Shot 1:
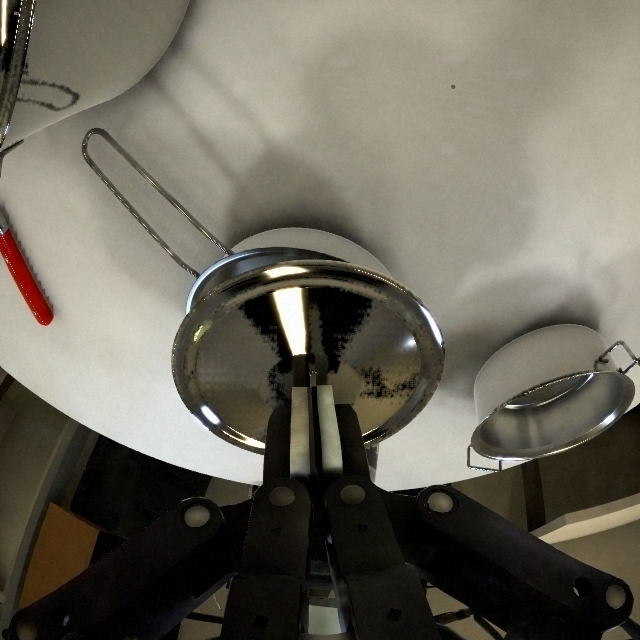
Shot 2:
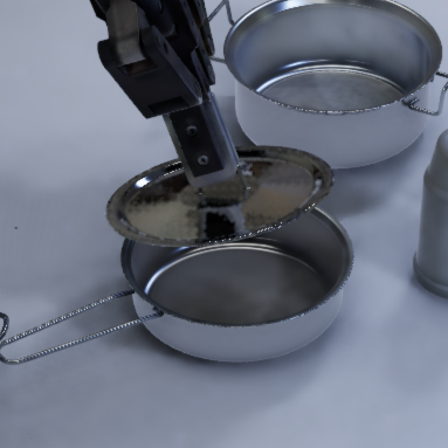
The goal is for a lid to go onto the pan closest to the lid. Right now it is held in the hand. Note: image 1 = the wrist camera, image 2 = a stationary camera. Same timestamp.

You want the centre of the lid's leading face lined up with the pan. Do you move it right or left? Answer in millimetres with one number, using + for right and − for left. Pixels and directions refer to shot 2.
6.0

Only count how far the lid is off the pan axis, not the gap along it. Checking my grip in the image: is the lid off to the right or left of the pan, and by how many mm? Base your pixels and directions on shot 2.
Left, 6.0 mm

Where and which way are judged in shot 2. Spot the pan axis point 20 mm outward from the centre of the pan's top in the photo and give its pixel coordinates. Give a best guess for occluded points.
(237, 217)

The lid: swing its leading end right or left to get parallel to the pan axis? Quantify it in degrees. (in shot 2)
9 deg left

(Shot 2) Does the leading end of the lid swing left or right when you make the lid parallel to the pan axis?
Left

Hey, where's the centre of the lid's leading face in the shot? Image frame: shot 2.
(223, 195)

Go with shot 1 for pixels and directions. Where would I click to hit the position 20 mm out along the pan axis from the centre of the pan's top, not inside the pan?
(286, 387)

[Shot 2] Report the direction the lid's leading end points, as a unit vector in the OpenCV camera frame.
[0.13, 0.90, 0.42]

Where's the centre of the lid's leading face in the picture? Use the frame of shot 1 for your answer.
(318, 385)

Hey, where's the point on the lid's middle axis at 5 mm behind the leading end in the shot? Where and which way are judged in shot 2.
(221, 185)

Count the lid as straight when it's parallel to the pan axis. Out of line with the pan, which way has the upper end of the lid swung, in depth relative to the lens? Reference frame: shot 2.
Away from the lens

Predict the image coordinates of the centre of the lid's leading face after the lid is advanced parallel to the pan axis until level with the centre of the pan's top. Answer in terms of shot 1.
(326, 340)

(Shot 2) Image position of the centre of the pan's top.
(237, 254)

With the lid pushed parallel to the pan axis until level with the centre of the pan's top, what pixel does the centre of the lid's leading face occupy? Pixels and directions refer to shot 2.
(223, 236)

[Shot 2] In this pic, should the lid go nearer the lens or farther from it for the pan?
Nearer

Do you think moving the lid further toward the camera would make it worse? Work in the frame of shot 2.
No

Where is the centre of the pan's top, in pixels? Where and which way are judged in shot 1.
(295, 347)

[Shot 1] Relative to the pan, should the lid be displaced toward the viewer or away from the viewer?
Away from the viewer

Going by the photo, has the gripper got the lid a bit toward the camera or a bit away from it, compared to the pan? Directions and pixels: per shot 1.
A bit toward the camera, 8.8 mm.

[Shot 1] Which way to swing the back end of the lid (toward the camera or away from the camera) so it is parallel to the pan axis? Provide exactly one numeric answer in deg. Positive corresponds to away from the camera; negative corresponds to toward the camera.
12

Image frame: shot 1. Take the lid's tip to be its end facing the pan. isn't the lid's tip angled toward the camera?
no
